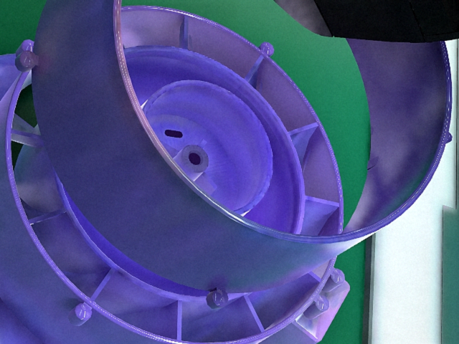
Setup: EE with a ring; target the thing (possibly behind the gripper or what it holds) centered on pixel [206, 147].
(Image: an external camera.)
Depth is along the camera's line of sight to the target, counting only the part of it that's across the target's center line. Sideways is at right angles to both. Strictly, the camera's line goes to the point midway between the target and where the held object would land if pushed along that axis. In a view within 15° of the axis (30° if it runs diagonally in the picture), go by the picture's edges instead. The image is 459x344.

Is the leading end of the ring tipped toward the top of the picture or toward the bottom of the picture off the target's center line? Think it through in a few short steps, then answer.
Leading end at [213, 101]
30 mm back along its center line: [260, 70]
If it were straight, that would be at [256, 59]
The difference has a component of 11.1 px toward the bottom of the picture
At about 3.26 px/mm, that's 11.1 / 3.26 = 3.4 mm
Its rear end leans asin(3.4 / 30) = 7° that way, so its leading end points toward the top of the picture
Answer: up

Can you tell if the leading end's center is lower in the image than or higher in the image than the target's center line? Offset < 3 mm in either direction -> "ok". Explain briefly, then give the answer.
Leading end at [213, 101], target at [206, 147]
Gap along the axis ≈ 14.3 mm
Pushed straight on, it lands at [194, 119]
Its miss has a component of 28.5 px toward the top of the picture
Scale that way ≈ 3.03 px/mm
Offset = 28.5 / 3.03 = 9.4 mm
Answer: higher

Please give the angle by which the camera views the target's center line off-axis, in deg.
37 degrees

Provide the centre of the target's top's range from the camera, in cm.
49.5 cm

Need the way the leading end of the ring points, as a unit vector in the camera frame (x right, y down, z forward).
[-0.49, 0.27, 0.83]
